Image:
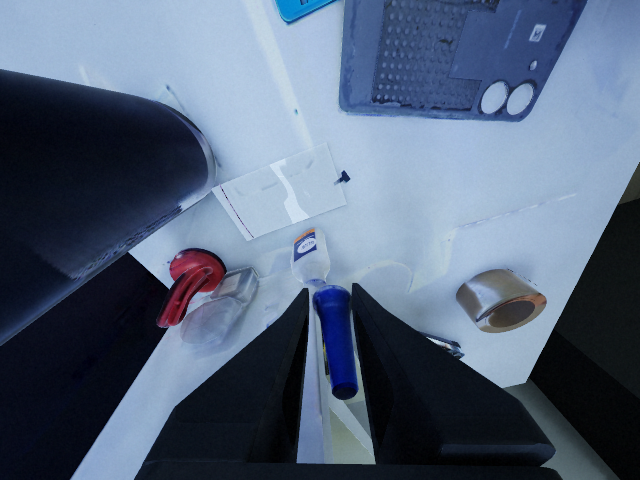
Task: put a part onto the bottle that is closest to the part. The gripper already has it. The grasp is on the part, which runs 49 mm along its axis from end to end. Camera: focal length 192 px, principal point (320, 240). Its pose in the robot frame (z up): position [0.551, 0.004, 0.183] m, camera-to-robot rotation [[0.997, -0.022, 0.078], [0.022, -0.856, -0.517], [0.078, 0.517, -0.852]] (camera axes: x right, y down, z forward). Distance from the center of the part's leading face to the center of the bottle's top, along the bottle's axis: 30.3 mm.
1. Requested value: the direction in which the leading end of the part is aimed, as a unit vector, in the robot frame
[0.03, -0.11, -0.99]
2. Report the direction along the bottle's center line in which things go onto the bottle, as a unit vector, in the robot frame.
[0.00, 0.00, -1.00]
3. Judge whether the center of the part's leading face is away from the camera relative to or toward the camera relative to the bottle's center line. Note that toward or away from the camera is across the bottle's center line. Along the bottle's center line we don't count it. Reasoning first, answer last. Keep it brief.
Leading end at (331, 299), bottle at (315, 286)
Gap along the axis ≈ 30.3 mm
Pushed straight on, it lands at (326, 266)
Its miss has a component of 19.0 px toward the camera
Scale that way ≈ 1.01 px/mm
Offset = 19.0 / 1.01 = 18.8 mm
Answer: Toward
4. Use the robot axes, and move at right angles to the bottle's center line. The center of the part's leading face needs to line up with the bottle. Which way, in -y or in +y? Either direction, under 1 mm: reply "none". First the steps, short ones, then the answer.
Move right ≈ -9.8 mm, along [0.99, 0.11, 0.00]
Move away from the camera ≈ 18.8 mm, along [0.11, -0.99, 0.00]
y: -9.8 × 0.11 + 18.8 × -0.99 = -19.7 mm
Answer: -y
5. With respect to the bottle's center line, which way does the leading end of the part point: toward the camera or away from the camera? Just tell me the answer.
Away
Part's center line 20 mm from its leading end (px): (336, 327)
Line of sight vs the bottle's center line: 45 degrees
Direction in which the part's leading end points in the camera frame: [-0.05, -0.42, 0.91]
